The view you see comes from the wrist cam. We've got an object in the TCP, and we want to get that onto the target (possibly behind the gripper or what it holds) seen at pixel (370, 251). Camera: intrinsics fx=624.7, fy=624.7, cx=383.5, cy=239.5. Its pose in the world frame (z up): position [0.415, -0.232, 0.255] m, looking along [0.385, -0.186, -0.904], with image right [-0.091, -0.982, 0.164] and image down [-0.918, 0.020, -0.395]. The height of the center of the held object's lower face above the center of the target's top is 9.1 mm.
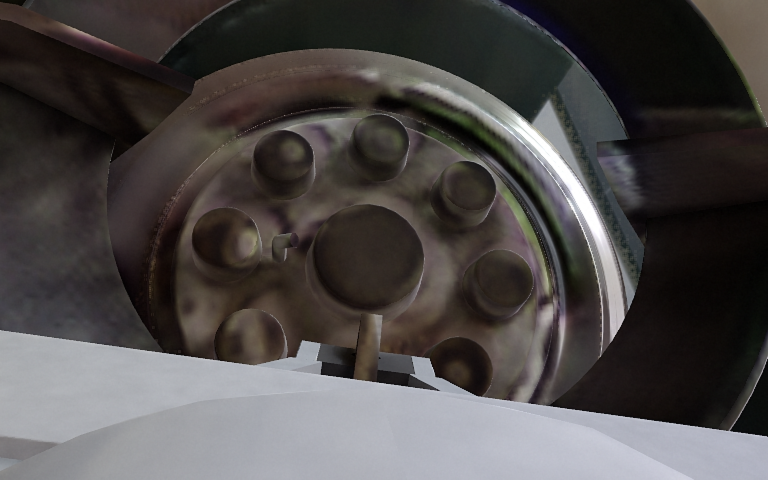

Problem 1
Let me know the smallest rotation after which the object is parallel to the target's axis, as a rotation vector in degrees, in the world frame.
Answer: [4, 1, 0]
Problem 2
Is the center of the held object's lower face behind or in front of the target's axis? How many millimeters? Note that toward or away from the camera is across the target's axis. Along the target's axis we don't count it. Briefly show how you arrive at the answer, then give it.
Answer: Leading end at (380, 202), target at (370, 251)
Gap along the axis ≈ 9.1 mm
Pushed straight on, it lands at (376, 213)
Its miss has a component of 38.2 px away from the viewer
Scale that way ≈ 2.42 px/mm
Offset = 38.2 / 2.42 = 15.8 mm
=> 15.8 mm behind
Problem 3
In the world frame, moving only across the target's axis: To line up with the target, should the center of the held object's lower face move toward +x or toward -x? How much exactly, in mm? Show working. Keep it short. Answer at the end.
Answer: Move to the right ≈ 2.6 mm, along [-0.39, -0.92, 0.00]
Move away from the viewer ≈ -15.8 mm, along [0.92, -0.39, 0.00]
x: 2.6 × -0.39 + -15.8 × 0.92 = -15.6 mm
=> 15.6 mm -x
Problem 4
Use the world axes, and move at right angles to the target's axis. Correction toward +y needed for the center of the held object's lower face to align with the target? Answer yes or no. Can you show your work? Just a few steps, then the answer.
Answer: Move to the right ≈ 2.6 mm, along [-0.39, -0.92, 0.00]
Move away from the viewer ≈ -15.8 mm, along [0.92, -0.39, 0.00]
y: 2.6 × -0.92 + -15.8 × -0.39 = 3.8 mm
=> yes
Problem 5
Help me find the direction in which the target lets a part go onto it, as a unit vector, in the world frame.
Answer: [0.00, 0.00, -1.00]
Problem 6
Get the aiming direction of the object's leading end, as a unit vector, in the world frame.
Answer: [0.01, -0.07, -1.00]
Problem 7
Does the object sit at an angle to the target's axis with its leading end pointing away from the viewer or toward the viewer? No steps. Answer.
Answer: away
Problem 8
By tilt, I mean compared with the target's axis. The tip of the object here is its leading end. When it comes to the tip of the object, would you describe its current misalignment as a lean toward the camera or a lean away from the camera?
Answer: Away
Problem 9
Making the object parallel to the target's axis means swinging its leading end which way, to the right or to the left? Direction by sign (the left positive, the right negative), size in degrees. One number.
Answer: 3
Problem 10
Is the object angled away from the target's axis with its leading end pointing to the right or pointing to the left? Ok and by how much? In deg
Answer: 3 degrees right
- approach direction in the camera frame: [-0.16, 0.40, 0.90]
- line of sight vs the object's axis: 27 degrees
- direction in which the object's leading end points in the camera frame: [-0.09, 0.38, 0.92]
